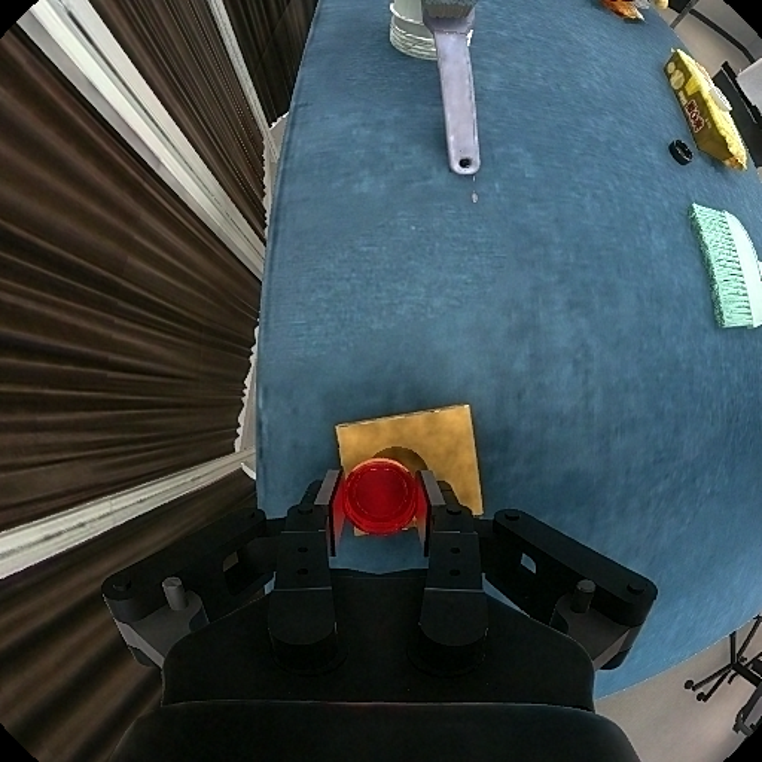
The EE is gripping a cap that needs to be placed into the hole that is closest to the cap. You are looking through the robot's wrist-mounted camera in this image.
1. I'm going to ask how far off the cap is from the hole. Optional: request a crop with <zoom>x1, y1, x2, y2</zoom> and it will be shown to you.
<zoom>310, 380, 470, 540</zoom>
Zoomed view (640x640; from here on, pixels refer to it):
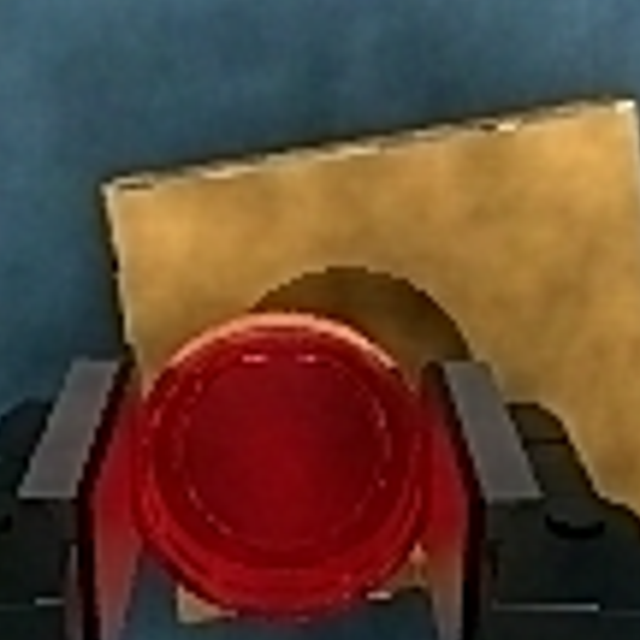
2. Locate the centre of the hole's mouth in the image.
[345, 398]
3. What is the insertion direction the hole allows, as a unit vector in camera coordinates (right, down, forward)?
[0.00, 0.04, 1.00]
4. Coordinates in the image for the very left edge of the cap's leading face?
[138, 446]
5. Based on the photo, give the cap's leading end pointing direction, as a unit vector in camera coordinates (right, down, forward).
[-0.01, 0.04, 1.00]
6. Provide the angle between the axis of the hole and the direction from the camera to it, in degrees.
14
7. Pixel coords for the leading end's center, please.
[280, 447]
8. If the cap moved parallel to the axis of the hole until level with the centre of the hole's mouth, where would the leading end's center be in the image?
[280, 387]
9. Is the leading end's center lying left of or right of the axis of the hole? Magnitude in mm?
9 mm left
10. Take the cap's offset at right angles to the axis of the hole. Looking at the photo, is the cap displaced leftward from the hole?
Yes
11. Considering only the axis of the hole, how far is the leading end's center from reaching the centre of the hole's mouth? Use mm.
Unclear from nearly end-on: probably 14 to 35 mm. A look from the side would help.
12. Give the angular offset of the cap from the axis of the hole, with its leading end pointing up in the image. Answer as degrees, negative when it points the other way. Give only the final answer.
0
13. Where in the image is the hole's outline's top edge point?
[346, 267]
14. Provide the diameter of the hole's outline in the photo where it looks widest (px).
267
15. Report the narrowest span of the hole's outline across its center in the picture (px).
254
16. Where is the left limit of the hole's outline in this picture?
[212, 398]
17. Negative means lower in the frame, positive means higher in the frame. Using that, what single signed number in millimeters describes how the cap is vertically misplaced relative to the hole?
+2 mm
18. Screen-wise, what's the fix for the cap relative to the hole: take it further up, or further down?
Take it further down on the screen.
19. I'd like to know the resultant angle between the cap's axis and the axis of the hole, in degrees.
1
